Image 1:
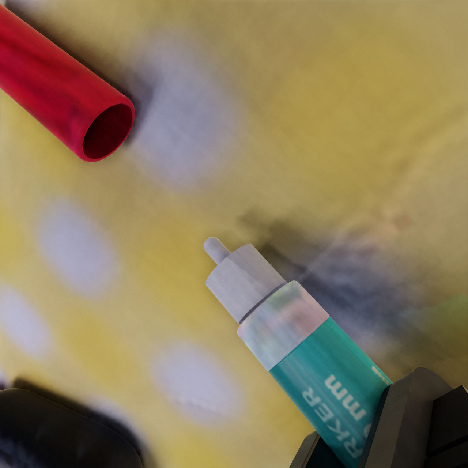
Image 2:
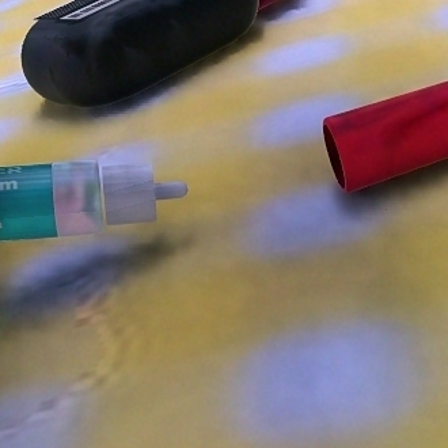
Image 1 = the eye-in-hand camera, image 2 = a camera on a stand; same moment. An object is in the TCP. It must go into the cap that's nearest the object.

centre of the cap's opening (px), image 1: (108, 132)
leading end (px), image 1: (206, 239)
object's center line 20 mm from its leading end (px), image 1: (272, 313)
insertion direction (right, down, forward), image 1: [-0.77, -0.62, 0.11]
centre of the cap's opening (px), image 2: (334, 156)
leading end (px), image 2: (188, 188)
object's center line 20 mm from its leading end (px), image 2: (91, 197)
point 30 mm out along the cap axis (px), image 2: (195, 201)
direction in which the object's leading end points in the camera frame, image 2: [0.99, -0.09, 0.12]
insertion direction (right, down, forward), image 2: [0.95, -0.31, 0.02]
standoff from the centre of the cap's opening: 31 mm
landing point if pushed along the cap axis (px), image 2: (327, 143)
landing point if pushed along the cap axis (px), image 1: (98, 151)
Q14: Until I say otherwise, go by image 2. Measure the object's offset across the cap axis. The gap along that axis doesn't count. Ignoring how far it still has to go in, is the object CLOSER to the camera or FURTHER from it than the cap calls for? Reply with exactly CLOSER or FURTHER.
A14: FURTHER
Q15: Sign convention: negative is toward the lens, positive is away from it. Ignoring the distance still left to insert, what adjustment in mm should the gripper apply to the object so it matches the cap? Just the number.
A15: -4
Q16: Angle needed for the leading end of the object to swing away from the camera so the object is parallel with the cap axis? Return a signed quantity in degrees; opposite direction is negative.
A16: -5
